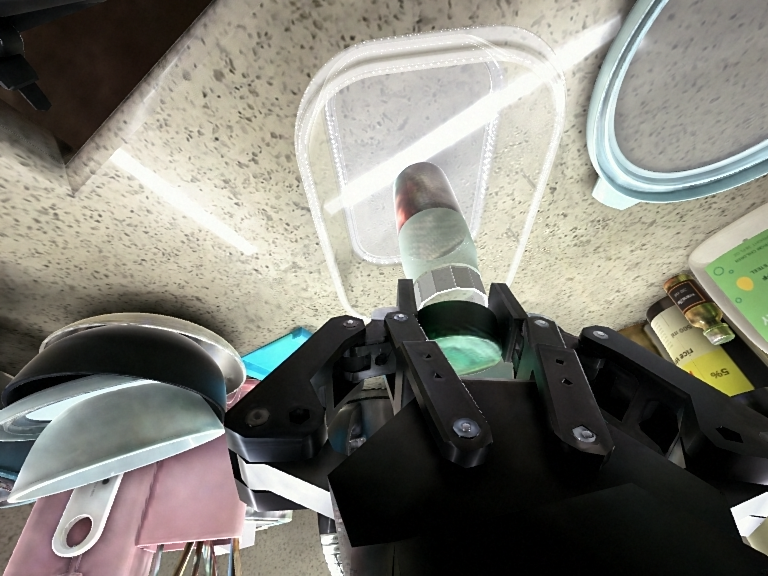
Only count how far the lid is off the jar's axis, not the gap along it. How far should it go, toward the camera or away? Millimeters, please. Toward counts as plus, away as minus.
-3.5 mm
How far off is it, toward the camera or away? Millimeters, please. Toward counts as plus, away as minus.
+3.5 mm
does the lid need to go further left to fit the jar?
no
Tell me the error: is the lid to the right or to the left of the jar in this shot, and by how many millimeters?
To the left, 2.1 millimeters
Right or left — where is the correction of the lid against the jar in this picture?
Right
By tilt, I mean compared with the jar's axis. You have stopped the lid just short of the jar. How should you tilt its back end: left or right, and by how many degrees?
Right, 8°
